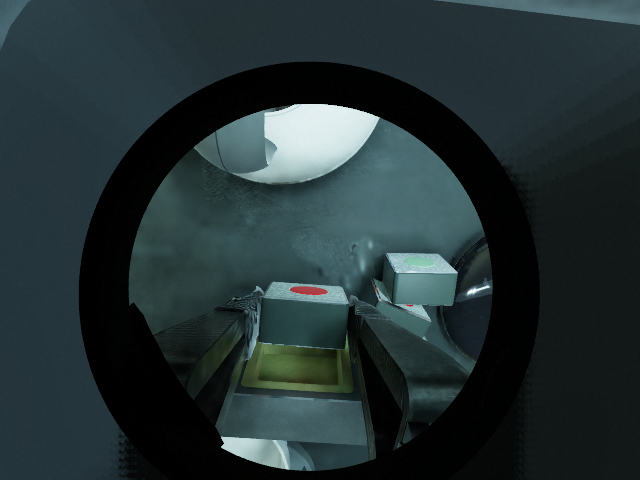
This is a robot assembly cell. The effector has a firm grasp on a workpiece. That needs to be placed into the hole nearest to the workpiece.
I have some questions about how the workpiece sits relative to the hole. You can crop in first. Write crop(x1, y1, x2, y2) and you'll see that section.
crop(230, 230, 430, 430)
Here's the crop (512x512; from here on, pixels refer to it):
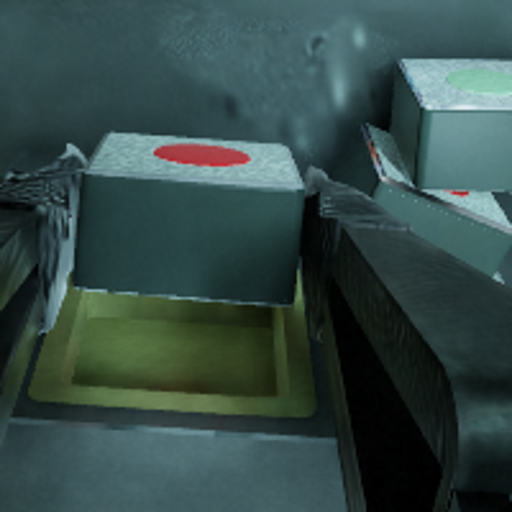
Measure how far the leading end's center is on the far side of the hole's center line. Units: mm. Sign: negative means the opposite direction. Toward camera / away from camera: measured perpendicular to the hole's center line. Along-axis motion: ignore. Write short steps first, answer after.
Leading end at [186, 269], hole at [181, 323]
Gap along the axis ≈ 12.7 mm
Pushed straight in, it lands at [181, 328]
Its miss has a component of 5.3 px nearer to the camera
Scale that way ≈ 3.19 px/mm
Offset = 5.3 / 3.19 = 1.7 mm
=> -1.7
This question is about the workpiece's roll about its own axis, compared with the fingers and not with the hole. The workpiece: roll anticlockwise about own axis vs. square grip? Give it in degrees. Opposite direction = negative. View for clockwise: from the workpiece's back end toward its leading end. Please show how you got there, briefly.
Across its leading end, its midline runs from [84, 261] to [287, 278]
Square in the fingers, that would run from [84, 261] to [287, 278]
So it's rolled about 0°
=> 0
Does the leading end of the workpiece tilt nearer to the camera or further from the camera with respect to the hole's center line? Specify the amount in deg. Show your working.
If it were straight, the workpiece would be seen about 58° from end-on
It's seen about 73° from end-on
Its back end leans 73 - 58 = 15° further from the camera, so its leading end points nearer to the camera
=> nearer, 15°
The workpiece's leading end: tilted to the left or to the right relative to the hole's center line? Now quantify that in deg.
left, 1°
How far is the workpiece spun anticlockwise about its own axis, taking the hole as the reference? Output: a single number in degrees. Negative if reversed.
0
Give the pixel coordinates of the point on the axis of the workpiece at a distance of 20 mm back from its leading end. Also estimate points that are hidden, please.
[196, 163]
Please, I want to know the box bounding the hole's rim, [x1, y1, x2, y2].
[56, 261, 294, 400]
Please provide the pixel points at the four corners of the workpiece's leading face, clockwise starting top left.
[96, 235], [278, 250], [299, 313], [68, 294]
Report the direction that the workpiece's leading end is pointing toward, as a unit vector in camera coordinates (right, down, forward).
[-0.09, 1.00, 0.01]
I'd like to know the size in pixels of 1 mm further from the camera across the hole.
3.2
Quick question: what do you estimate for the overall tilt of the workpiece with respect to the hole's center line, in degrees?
15°
